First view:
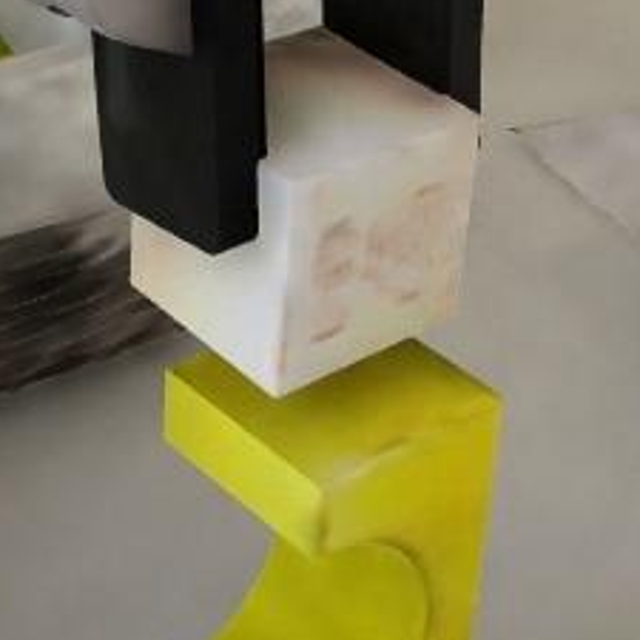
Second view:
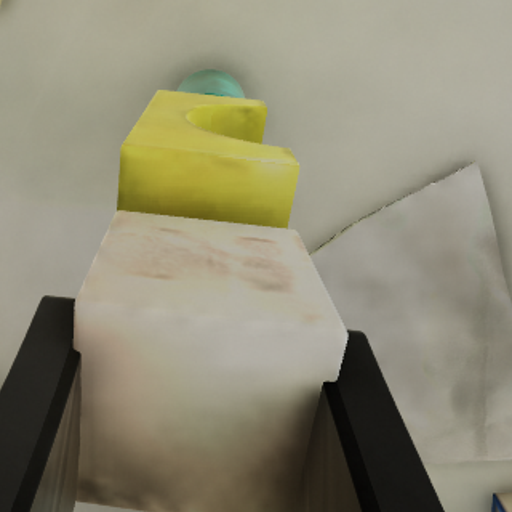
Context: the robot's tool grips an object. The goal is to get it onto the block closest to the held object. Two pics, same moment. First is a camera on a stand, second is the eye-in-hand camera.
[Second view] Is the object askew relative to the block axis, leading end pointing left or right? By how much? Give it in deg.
1.3° left

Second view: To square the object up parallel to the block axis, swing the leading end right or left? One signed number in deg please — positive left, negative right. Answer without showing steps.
-1.3

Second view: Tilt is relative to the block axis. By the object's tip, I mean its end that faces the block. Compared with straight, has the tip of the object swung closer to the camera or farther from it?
farther

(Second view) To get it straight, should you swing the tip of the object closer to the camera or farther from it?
closer

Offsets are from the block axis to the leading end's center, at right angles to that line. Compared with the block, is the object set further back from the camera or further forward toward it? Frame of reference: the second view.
Further back

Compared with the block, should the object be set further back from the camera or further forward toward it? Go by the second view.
Further forward

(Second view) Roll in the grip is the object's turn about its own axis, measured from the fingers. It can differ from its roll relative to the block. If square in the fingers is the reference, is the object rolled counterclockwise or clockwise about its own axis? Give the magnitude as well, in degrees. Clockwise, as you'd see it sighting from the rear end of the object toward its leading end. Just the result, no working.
0.6° clockwise

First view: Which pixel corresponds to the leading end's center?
(293, 301)

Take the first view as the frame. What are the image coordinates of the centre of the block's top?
(335, 382)

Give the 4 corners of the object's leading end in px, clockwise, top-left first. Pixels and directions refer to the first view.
(127, 284), (308, 215), (457, 317), (275, 402)

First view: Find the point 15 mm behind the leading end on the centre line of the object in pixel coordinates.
(302, 196)

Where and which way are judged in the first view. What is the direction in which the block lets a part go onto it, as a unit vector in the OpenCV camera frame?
[-0.11, 0.90, 0.43]

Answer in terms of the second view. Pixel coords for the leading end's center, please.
(195, 298)

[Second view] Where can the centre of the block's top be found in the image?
(198, 235)

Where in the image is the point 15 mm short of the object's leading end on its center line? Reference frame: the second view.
(195, 353)

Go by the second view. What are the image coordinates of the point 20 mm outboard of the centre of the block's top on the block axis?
(195, 296)

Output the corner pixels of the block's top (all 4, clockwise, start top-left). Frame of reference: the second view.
(120, 142), (301, 163), (269, 318), (110, 296)

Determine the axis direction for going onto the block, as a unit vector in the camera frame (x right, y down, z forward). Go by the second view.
[0.11, -0.36, 0.92]

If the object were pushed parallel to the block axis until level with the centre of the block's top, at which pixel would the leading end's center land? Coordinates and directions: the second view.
(196, 275)

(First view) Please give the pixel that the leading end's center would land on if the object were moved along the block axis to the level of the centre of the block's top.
(289, 354)
